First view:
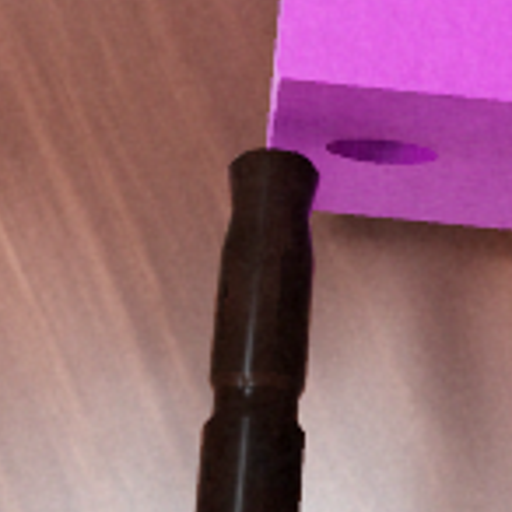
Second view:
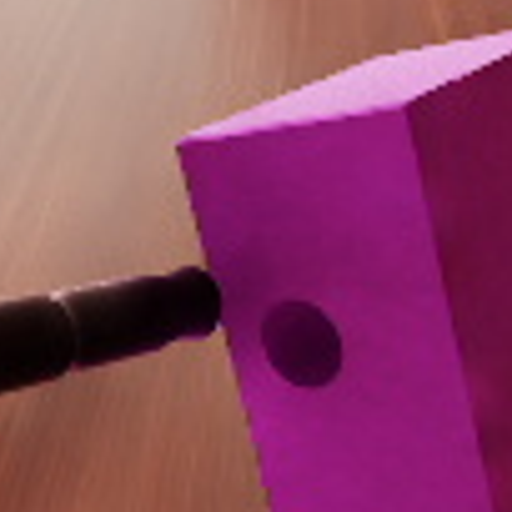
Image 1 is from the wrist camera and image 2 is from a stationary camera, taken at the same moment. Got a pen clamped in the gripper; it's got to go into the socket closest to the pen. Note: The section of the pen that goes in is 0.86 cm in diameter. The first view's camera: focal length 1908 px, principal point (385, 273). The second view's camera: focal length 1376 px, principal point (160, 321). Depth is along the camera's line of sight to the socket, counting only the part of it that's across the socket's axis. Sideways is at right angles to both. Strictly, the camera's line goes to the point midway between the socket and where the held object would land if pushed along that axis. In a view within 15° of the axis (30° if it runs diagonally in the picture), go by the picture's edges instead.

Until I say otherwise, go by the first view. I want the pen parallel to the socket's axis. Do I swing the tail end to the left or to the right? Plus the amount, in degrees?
left, 1 degree
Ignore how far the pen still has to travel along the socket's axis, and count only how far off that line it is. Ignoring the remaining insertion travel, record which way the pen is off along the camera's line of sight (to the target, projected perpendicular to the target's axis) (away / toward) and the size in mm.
Toward, 6.9 mm
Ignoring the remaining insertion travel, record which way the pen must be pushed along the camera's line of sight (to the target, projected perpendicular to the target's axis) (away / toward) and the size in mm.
Away, 6.9 mm
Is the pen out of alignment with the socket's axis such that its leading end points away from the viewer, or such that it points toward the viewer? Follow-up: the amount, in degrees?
away, 11 degrees
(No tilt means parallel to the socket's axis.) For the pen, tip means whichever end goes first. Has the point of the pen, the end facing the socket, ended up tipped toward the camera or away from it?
Away from it
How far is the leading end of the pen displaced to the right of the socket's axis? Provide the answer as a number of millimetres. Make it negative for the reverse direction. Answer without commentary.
-9.4
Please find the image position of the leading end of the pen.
(274, 163)
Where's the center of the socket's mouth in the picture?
(381, 151)
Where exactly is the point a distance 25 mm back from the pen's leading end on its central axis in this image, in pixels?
(252, 443)
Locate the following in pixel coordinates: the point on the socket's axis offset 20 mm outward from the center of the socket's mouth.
(363, 370)
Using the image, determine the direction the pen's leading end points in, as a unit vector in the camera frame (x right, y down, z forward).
[0.05, -0.94, 0.33]
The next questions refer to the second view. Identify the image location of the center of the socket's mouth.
(301, 344)
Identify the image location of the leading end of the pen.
(197, 301)
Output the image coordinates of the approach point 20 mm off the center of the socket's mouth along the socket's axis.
(189, 417)
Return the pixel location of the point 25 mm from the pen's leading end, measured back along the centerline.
(34, 339)
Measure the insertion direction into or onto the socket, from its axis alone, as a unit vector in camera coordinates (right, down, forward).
[0.61, -0.34, 0.71]
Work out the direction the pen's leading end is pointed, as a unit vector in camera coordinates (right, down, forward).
[0.64, -0.16, 0.75]
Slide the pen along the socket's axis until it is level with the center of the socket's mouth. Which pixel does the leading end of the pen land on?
(215, 291)
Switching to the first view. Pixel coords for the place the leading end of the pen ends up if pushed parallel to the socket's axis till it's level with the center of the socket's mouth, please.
(278, 125)
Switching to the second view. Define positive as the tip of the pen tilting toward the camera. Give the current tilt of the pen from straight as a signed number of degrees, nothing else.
-5
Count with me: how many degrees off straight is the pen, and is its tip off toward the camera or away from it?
5 degrees, away from the camera.
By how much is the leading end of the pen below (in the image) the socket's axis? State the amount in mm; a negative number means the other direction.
-9.7
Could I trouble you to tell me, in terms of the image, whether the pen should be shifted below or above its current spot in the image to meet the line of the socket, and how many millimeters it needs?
Below, 9.7 mm
